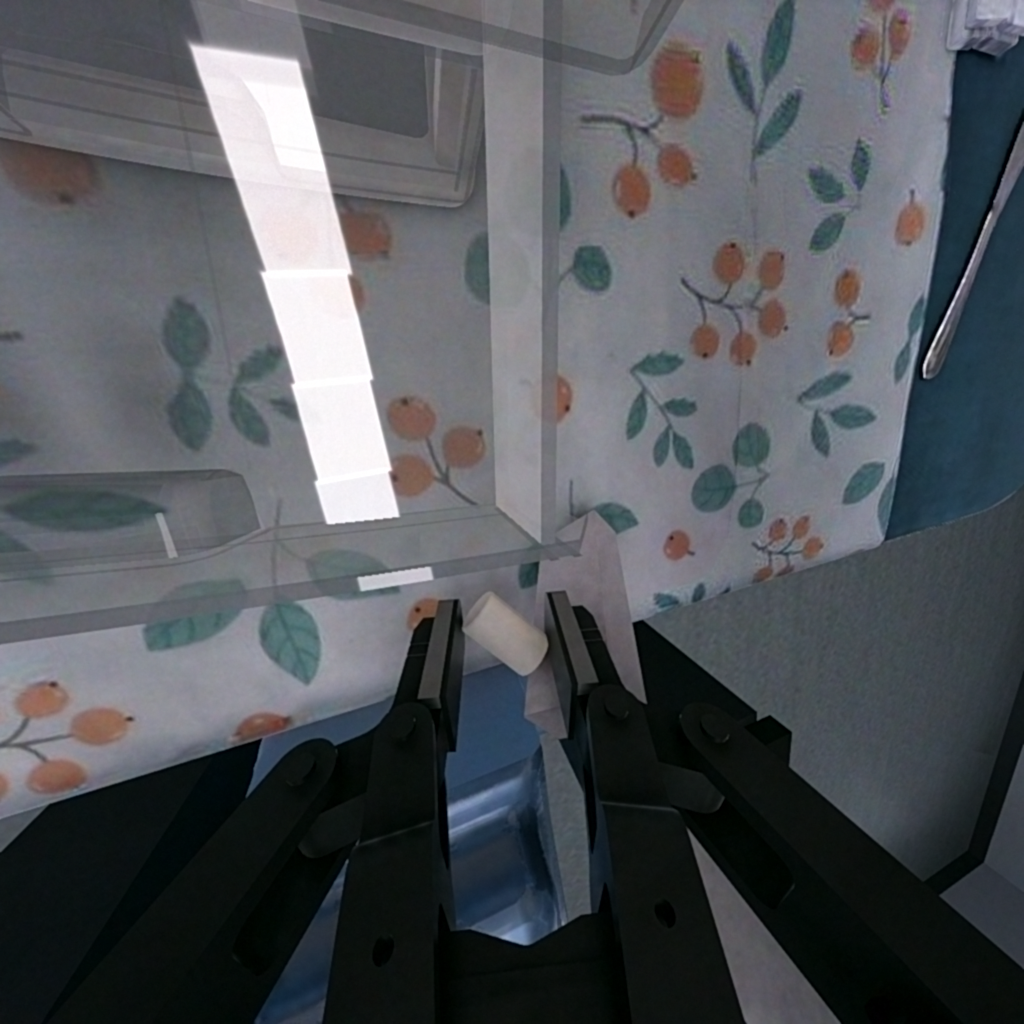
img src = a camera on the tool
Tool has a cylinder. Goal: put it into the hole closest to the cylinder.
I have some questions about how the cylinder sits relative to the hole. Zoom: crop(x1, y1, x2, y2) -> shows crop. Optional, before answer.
crop(450, 560, 640, 750)
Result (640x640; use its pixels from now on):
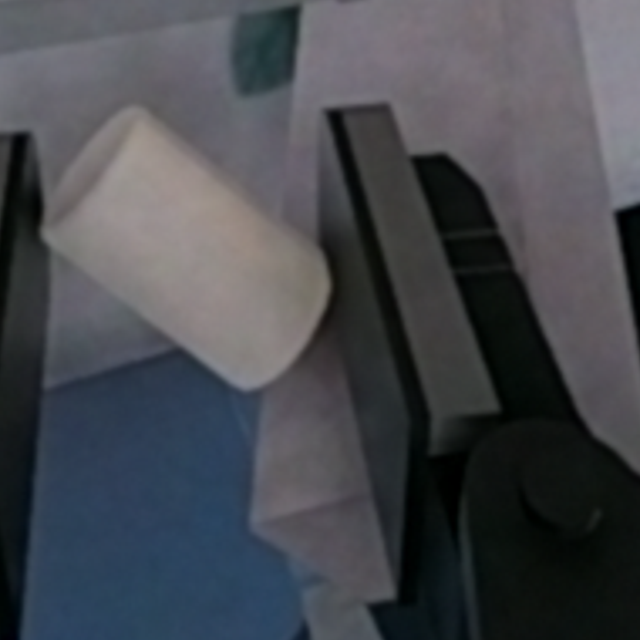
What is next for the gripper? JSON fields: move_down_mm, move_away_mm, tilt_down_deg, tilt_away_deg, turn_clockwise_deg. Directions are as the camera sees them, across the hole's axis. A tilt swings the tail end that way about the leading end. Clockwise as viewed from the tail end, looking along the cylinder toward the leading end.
{"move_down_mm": -5.7, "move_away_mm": 0.1, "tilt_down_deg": 1, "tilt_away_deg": -14, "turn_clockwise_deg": 0}
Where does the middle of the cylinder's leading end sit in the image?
(283, 320)
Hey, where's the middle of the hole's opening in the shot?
(368, 315)
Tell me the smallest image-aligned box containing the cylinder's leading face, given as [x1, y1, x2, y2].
[233, 252, 334, 392]
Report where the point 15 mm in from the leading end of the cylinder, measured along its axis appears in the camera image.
(175, 235)
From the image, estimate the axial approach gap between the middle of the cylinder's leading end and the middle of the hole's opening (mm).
9
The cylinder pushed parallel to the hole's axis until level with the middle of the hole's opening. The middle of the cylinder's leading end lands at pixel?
(341, 362)
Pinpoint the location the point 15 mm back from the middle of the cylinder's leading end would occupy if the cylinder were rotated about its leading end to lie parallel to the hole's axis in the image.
(184, 248)
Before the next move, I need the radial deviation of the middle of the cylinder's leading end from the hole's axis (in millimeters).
6
